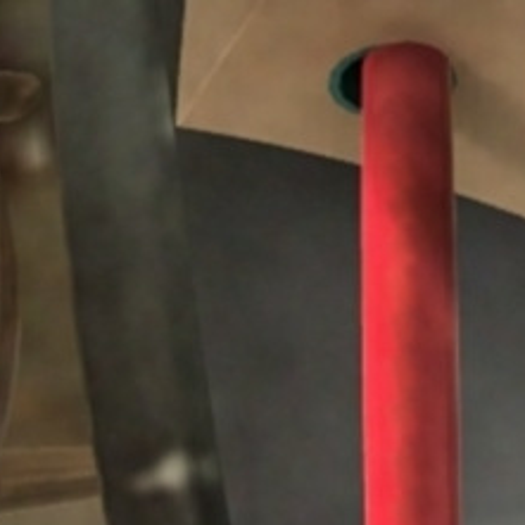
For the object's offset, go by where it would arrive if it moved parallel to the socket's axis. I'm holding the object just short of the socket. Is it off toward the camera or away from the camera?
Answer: It's off toward the camera.
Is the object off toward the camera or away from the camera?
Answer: toward the camera
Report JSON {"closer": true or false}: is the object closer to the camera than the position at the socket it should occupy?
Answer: {"closer": true}
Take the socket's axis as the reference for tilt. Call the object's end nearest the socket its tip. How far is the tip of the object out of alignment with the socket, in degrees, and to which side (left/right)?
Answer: 2.1 degrees, right
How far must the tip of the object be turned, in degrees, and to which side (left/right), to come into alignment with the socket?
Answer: 2.1 degrees, left
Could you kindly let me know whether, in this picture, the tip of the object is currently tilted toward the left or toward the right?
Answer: The tip is tilted toward the right.
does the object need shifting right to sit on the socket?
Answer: no
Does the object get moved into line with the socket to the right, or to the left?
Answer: left
